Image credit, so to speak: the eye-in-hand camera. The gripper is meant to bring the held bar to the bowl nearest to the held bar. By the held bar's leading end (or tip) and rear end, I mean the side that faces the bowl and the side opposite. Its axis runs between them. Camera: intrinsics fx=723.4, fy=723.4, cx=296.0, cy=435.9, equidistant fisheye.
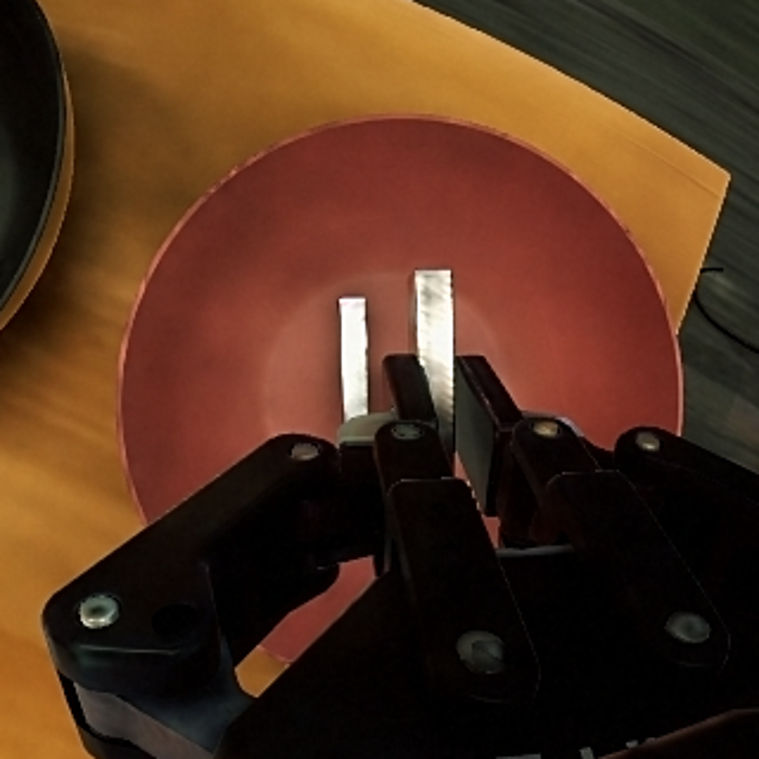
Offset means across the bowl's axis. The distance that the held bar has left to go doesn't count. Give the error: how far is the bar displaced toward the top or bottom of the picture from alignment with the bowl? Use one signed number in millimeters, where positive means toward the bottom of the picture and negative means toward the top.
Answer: -6.2 mm

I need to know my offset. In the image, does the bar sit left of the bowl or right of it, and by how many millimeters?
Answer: Left of it, 1.6 mm

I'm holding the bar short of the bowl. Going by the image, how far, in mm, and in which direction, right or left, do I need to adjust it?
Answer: 1.6 mm, right

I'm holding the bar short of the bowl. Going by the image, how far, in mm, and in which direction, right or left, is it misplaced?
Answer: 1.6 mm, left
